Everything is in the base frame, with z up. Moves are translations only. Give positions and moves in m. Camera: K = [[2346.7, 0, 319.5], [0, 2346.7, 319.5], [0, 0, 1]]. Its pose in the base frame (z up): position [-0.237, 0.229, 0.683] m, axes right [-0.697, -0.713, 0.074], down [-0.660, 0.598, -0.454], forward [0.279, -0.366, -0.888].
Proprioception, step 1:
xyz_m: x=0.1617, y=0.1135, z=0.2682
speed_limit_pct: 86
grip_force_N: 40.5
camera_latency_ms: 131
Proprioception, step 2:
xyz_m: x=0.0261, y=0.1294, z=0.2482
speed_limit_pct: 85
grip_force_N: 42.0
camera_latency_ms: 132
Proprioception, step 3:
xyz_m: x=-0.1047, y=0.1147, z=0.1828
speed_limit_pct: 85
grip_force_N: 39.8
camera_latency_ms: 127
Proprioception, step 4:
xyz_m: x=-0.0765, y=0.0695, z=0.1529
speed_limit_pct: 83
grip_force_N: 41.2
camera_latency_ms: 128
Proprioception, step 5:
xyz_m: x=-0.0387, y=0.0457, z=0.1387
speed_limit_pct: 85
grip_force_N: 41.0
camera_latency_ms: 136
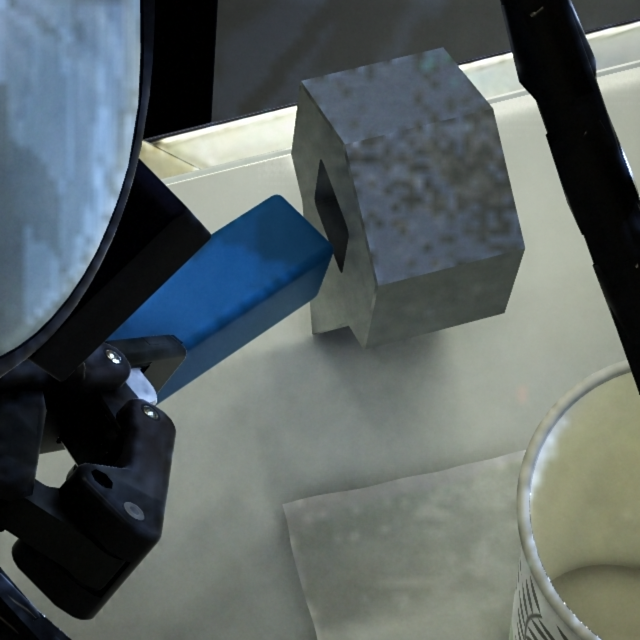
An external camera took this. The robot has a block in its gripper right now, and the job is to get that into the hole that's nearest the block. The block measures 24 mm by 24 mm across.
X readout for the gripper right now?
-0.0387
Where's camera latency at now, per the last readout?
136 ms
